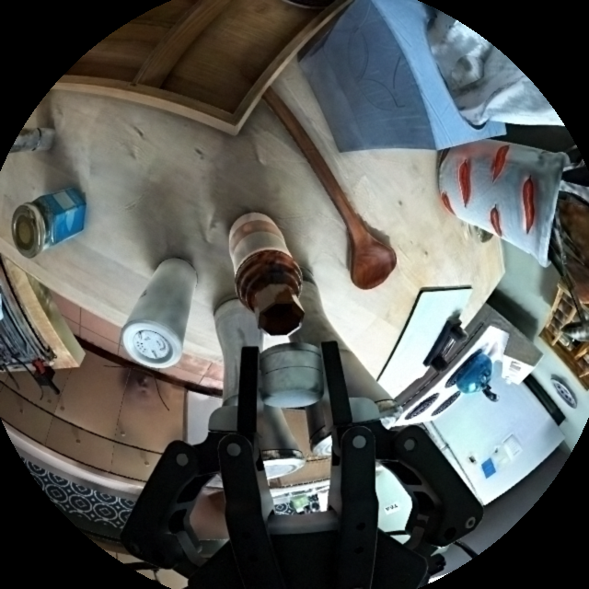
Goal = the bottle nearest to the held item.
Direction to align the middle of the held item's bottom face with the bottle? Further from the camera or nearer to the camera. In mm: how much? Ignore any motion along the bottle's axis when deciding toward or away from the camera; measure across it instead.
nearer, 8.1 mm
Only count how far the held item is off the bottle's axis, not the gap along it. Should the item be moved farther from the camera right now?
No
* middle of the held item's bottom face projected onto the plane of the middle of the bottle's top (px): [281, 332]
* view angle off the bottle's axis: 40 degrees
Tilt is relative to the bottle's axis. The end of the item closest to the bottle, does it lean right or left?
It leans right.
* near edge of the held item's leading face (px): [282, 342]
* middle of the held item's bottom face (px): [290, 358]
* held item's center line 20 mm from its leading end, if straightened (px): [302, 393]
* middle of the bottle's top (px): [281, 320]
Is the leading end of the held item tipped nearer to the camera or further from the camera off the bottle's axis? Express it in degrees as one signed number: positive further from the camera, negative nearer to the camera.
-11
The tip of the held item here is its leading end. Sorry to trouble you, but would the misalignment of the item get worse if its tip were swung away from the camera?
No
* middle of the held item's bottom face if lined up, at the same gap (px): [290, 345]
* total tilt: 17 degrees
